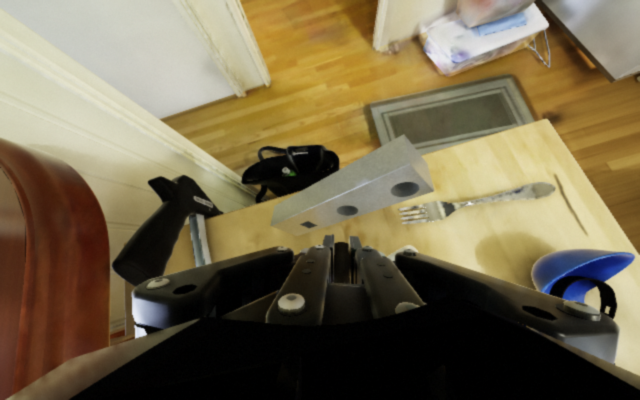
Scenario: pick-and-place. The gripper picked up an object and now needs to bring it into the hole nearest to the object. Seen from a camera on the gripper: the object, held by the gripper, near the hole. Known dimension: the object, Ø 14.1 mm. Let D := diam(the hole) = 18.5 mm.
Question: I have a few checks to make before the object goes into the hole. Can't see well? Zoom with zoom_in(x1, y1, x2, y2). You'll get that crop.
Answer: zoom_in(270, 160, 420, 310)
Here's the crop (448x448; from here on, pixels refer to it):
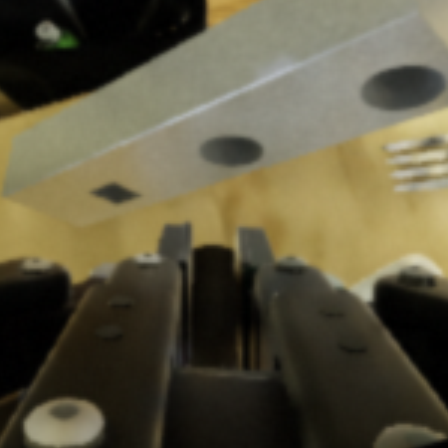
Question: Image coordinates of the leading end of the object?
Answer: [213, 256]
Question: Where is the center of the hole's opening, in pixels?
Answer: [230, 151]
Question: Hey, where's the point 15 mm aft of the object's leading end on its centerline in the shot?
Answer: [213, 312]
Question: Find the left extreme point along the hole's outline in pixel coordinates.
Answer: [198, 151]
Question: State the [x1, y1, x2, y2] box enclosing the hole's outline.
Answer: [198, 135, 263, 166]
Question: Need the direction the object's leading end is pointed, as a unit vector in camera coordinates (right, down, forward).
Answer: [0.08, -0.73, 0.68]
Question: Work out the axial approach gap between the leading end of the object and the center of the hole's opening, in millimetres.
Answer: 31.6 mm
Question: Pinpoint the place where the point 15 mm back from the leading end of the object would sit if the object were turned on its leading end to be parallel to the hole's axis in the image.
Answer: [212, 316]
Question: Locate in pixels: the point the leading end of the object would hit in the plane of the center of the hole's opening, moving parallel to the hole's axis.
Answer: [215, 147]
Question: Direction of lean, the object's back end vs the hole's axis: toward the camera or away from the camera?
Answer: Toward
